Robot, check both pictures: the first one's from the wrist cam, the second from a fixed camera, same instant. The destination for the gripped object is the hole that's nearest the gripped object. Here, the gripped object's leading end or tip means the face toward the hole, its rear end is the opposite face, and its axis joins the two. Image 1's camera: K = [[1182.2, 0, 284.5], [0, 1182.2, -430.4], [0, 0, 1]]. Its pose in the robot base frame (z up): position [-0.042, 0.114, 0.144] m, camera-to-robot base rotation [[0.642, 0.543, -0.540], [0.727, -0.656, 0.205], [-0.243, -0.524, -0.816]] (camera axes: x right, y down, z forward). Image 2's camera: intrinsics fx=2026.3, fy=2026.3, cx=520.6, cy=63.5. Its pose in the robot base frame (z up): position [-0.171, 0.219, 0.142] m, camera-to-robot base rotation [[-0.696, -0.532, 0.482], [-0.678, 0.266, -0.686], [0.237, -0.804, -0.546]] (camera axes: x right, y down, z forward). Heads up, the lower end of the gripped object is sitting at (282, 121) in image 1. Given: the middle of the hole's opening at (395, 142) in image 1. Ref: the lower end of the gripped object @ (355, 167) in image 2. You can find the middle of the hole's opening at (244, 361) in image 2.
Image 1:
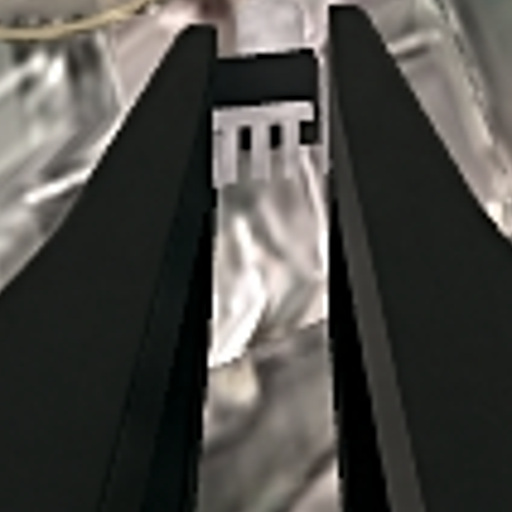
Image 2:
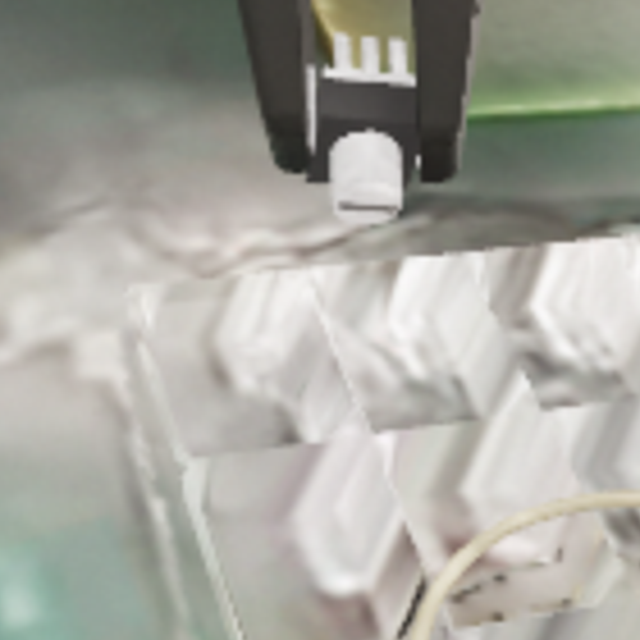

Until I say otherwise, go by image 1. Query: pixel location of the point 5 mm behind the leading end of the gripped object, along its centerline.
(271, 100)
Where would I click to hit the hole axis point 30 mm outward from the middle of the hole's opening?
(339, 99)
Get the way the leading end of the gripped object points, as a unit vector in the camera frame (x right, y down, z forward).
[0.21, 0.70, 0.68]
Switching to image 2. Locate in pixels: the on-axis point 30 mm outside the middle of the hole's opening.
(297, 123)
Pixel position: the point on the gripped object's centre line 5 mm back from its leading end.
(364, 133)
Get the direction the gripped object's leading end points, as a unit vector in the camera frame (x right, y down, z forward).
[-0.22, 0.66, 0.72]
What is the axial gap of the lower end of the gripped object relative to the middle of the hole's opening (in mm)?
25.3 mm
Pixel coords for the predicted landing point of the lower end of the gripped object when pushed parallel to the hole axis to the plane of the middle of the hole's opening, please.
(307, 362)
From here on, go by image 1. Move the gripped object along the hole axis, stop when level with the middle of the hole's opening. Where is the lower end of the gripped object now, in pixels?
(339, 154)
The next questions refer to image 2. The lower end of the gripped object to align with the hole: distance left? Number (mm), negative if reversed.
6.1
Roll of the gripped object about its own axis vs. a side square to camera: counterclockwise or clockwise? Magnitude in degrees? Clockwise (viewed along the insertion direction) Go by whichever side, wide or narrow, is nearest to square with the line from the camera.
Counterclockwise, 13.3 deg
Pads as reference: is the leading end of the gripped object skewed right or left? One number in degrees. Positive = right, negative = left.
-12.6
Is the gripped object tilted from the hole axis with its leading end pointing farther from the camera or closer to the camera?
Farther
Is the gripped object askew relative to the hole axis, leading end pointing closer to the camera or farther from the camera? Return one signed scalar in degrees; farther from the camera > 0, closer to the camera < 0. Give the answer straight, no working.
12.7
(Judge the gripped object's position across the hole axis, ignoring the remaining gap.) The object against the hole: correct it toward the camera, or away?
toward the camera
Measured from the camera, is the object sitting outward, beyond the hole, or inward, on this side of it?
Outward
